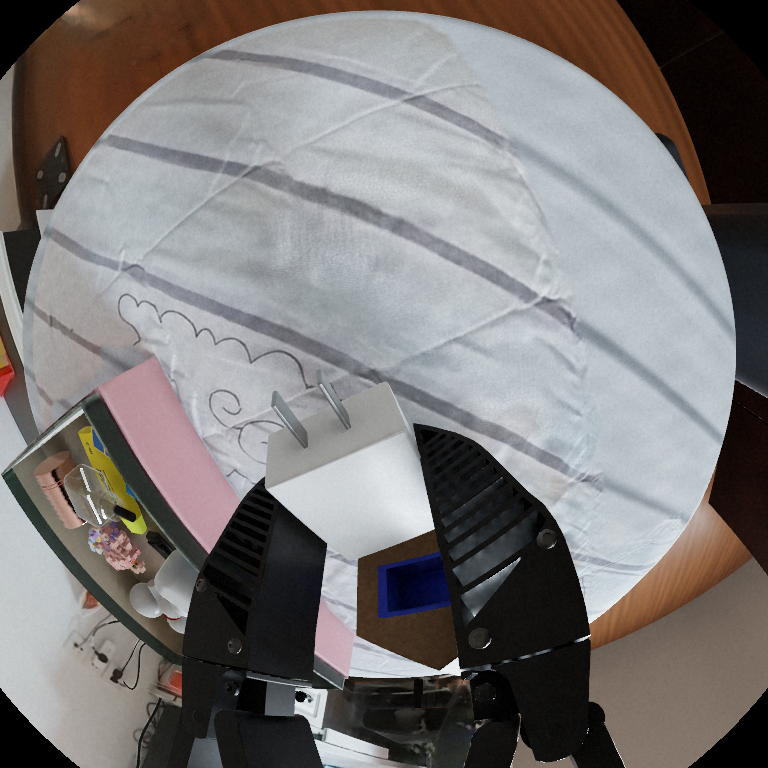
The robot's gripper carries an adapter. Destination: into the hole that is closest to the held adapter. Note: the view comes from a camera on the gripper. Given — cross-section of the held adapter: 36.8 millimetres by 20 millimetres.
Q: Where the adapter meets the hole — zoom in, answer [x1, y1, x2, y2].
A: [220, 330, 600, 710]
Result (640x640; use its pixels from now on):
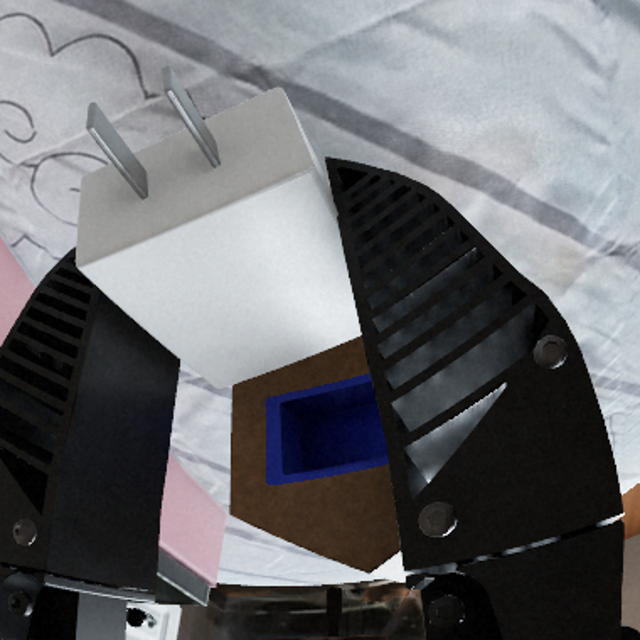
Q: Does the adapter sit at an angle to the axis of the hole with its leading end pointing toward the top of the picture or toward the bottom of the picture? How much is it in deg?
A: 4° up
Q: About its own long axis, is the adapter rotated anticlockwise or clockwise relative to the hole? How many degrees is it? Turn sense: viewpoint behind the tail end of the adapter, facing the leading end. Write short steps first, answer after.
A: Across its leading end, its midline runs from (210, 350) to (375, 284)
Matched to the hole, that would run from (209, 338) to (379, 297)
So it's rolled about 10° anticlockwise
=> 10° anticlockwise
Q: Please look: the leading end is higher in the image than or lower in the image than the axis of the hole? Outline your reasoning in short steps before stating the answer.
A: Leading end at (291, 320), hole at (352, 423)
Gap along the axis ≈ 38.6 mm
Pushed straight in, it lands at (351, 392)
Its miss has a component of 30.6 px toward the top of the picture
Scale that way ≈ 3.52 px/mm
Offset = 30.6 / 3.52 = 8.7 mm
=> Higher
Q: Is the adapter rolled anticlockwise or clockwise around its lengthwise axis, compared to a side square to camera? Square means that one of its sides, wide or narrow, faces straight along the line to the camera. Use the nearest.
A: Clockwise
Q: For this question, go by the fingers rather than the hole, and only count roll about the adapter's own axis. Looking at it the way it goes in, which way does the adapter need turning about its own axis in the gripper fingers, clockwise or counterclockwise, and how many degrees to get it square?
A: 11° clockwise
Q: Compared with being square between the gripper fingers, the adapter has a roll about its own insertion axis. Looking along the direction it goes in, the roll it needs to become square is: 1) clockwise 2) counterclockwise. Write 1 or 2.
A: 1
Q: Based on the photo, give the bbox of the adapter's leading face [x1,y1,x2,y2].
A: [203, 248, 392, 392]
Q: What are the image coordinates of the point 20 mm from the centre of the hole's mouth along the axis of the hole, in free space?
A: (324, 393)
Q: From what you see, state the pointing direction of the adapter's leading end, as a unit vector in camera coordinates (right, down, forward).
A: [0.36, 0.73, 0.58]
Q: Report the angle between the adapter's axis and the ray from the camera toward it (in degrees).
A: 34
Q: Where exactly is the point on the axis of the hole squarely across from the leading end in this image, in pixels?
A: (290, 357)
